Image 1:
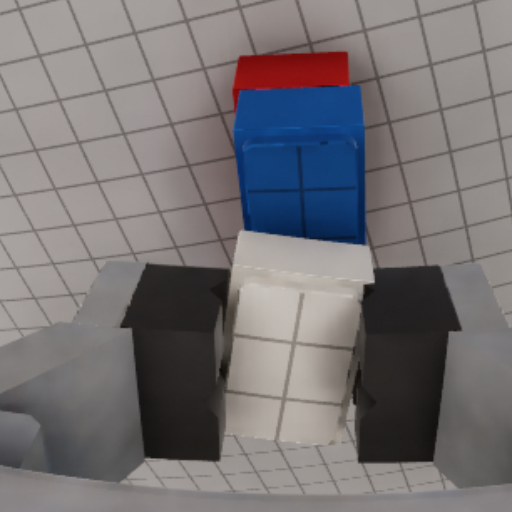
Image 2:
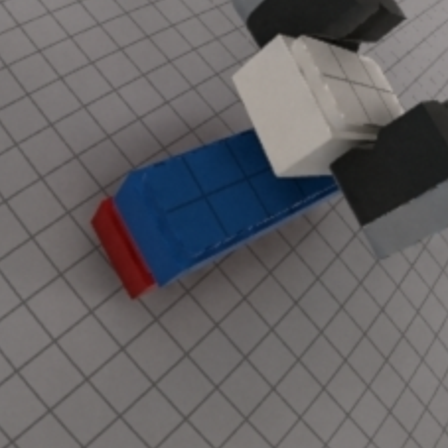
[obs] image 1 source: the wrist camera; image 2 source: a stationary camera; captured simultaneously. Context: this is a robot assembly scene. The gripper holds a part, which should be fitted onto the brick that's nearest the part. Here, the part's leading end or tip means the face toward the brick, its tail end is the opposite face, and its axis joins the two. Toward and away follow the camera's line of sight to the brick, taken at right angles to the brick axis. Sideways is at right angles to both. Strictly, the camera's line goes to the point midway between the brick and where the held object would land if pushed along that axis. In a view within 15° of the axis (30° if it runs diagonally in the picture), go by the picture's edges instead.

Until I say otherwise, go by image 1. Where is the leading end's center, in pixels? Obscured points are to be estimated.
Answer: (291, 321)
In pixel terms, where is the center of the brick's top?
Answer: (307, 283)
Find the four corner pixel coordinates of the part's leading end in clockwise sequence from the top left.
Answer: (239, 229), (369, 245), (338, 401), (218, 386)
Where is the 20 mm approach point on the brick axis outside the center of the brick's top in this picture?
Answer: (304, 401)
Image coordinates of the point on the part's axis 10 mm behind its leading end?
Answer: (289, 364)
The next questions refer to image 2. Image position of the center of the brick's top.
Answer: (284, 162)
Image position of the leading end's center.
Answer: (304, 128)
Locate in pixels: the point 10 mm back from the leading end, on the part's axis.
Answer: (355, 91)
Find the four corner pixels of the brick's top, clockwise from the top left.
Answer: (140, 169), (347, 96), (387, 157), (189, 258)
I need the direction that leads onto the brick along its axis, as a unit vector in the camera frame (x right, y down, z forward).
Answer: [-0.40, 0.40, 0.82]
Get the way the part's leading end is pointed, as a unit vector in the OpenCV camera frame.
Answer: [-0.62, 0.46, 0.64]
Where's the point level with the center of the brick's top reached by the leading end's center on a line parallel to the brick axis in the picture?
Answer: (280, 151)
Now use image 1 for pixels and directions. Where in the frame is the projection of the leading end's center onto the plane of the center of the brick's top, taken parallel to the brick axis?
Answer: (293, 281)
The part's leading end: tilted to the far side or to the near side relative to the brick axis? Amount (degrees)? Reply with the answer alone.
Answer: Far side, 16.5 deg
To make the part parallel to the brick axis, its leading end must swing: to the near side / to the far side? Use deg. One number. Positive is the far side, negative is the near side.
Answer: -16.5
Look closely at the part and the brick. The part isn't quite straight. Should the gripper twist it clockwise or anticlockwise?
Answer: anticlockwise
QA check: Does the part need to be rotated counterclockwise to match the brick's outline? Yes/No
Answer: Yes
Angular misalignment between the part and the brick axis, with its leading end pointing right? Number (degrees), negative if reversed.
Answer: -0.3
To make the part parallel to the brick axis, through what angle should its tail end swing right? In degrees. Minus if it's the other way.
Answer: -0.3
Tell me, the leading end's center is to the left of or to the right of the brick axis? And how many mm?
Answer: Left, 1.9 mm
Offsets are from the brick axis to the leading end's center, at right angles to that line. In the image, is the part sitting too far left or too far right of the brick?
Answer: Left
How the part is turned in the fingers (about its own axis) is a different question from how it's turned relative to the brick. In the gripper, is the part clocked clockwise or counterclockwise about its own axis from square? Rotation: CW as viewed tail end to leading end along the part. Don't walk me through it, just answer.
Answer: Clockwise
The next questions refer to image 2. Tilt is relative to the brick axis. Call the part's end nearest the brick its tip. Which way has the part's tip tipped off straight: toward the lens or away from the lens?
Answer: Toward the lens, by 15.5°.
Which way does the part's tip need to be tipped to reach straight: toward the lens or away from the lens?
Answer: Away from the lens, by 15.5°.
